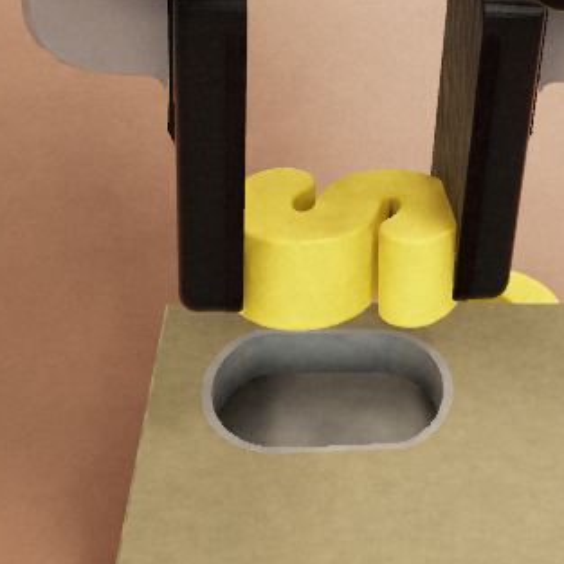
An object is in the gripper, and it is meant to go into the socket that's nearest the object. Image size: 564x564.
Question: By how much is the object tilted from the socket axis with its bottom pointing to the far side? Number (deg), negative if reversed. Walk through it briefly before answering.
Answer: If it were straight, the object would be seen about 53° from end-on
It's seen about 62° from end-on
Its tail end leans 62 - 53 = 9° to the far side, so its bottom points to the near side
Final answer: -9
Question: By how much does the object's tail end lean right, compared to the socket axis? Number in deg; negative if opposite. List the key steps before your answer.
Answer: Bottom at x=346, y=288
10 mm back along its center line: x=346, y=208
If it were straight, that would be at x=347, y=215
The difference has a component of 0.9 px left
At about 9.38 px/mm, that's 0.9 / 9.38 = 0.1 mm
Its tail end leans asin(0.1 / 10) = 1° that way, so its bottom points right
Final answer: -1
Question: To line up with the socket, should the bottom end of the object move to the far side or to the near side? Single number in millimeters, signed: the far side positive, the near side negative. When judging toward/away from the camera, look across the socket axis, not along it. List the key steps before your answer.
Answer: Bottom at x=346, y=288, socket at x=329, y=386
Gap along the axis ≈ 16.2 mm
Pushed straight in, it lands at x=344, y=397
Its miss has a component of 11.0 px to the near side
Scale that way ≈ 5.48 px/mm
Offset = 11.0 / 5.48 = 2.0 mm
Final answer: 2.0
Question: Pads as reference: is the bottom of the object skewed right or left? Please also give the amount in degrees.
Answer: Right, 2 degrees
